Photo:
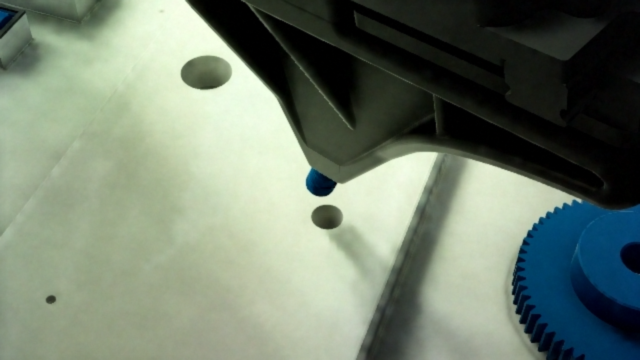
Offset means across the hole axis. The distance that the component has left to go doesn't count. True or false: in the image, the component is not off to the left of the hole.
False

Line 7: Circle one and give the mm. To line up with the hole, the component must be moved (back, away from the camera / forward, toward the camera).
Forward, toward the camera, 2.7 mm

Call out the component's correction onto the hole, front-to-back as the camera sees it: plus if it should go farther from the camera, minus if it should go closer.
-2.7 mm

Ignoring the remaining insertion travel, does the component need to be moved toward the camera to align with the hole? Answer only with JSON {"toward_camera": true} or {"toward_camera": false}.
{"toward_camera": true}

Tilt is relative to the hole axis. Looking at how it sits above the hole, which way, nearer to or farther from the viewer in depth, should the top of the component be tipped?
Away from the viewer

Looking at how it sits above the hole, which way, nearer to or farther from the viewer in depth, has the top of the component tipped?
Toward the viewer

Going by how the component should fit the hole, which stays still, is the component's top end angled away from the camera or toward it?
The top end is angled 16 degrees toward the camera.

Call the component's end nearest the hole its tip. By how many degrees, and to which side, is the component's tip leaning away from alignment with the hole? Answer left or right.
13 degrees, left
